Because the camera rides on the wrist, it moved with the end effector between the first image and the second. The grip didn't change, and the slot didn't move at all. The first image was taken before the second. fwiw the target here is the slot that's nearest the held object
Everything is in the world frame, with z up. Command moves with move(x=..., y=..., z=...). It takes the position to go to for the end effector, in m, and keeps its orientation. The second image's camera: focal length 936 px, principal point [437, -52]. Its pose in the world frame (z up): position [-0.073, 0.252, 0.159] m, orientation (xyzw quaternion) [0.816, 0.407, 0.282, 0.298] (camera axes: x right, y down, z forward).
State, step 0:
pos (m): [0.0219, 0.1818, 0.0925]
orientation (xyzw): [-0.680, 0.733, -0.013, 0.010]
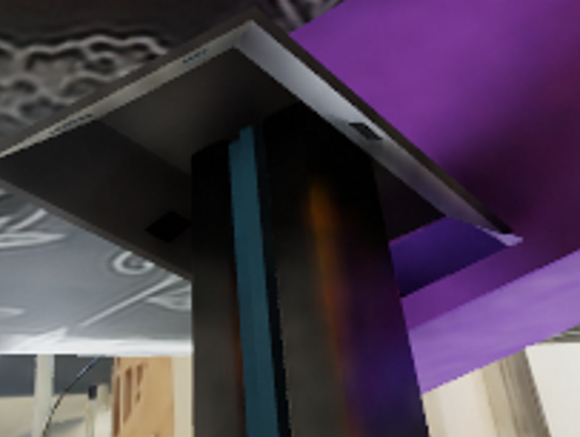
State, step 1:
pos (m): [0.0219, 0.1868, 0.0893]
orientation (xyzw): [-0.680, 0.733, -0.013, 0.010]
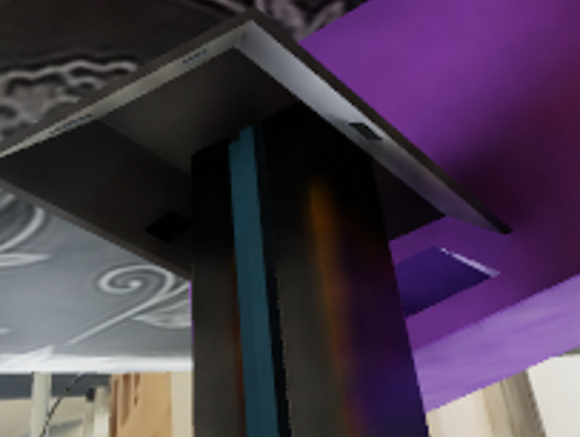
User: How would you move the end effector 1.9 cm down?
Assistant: move(x=0.0219, y=0.1868, z=0.0703)
